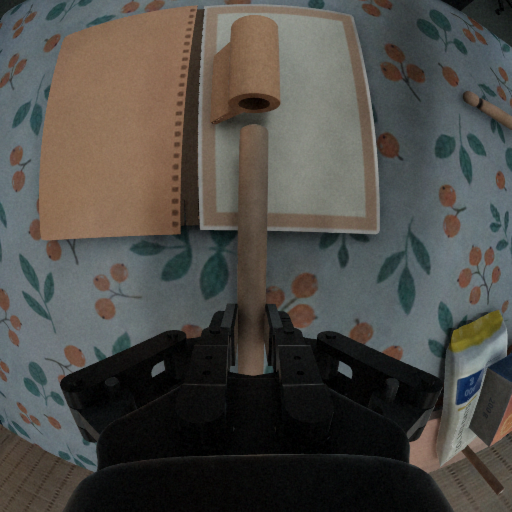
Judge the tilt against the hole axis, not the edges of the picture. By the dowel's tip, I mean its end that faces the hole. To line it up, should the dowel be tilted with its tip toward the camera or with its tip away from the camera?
Tilt it 1.6° with its tip toward the camera.
